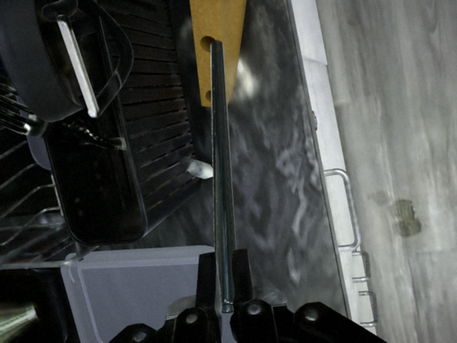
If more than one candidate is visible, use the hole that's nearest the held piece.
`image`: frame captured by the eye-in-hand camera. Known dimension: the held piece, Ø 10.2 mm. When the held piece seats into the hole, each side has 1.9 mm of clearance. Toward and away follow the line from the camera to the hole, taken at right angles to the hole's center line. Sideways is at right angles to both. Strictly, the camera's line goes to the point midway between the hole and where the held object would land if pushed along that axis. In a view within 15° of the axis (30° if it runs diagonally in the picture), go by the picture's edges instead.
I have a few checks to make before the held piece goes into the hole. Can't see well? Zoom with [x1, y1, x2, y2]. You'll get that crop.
[170, 10, 270, 110]
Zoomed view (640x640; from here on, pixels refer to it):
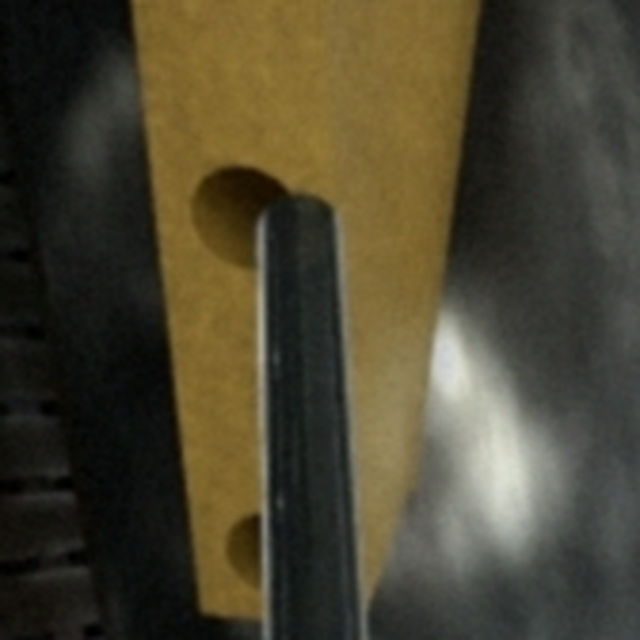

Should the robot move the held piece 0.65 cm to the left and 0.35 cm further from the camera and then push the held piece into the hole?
No. Tilt the held piece's rear end 13° to the left and 7° further from the camera, pivoting on its leading end. Then make that move, and slide it straight in.
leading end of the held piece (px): (299, 231)
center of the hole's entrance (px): (246, 218)
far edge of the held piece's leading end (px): (284, 266)
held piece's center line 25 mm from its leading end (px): (304, 344)
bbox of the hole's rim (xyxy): [191, 165, 301, 269]
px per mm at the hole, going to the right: 8.3
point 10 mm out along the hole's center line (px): (226, 262)
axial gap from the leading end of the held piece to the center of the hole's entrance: 0.26 cm
